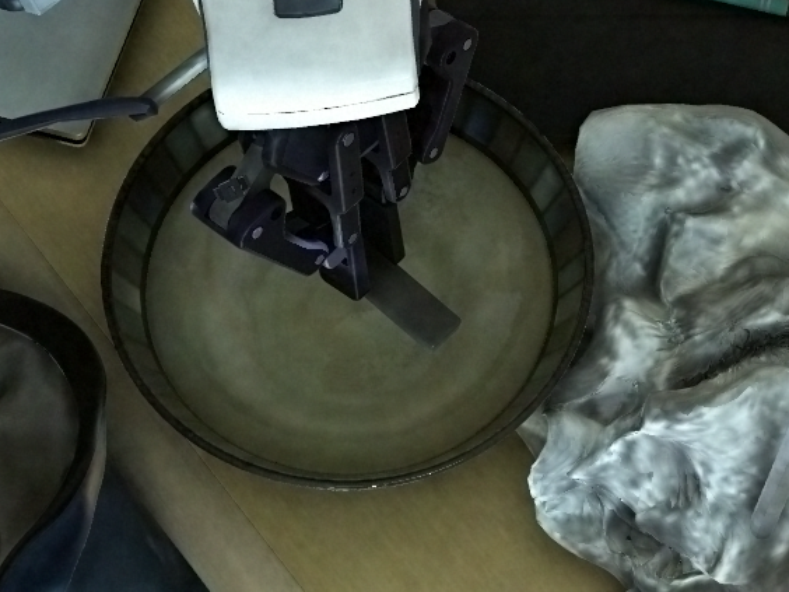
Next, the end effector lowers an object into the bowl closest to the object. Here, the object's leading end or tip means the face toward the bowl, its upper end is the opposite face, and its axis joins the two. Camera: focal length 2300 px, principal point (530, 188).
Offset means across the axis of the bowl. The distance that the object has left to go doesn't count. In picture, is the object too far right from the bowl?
Yes
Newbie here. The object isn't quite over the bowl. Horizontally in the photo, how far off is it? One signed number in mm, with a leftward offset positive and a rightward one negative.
-12.0 mm
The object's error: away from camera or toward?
Toward the camera.
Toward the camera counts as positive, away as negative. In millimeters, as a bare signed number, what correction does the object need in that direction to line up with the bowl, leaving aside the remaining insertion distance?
-17.0
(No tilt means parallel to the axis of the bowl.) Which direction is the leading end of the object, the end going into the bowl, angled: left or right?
left
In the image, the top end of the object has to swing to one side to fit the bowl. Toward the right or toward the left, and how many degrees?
Toward the left, 5.4°
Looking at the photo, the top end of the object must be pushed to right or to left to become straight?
left
